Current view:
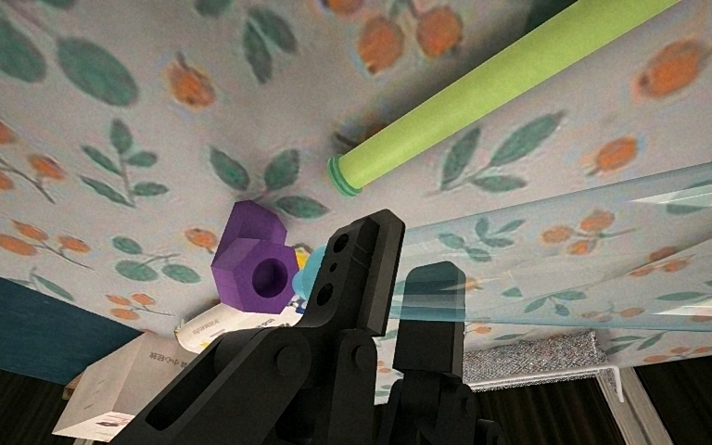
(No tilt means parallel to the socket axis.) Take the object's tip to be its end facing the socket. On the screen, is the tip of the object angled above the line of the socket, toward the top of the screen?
No

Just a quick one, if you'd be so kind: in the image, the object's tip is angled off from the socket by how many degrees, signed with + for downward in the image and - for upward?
+9°

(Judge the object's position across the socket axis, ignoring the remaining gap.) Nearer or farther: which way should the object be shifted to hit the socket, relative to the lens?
Farther

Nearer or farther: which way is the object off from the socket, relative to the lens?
Nearer

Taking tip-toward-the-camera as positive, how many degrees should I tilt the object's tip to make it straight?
5 degrees
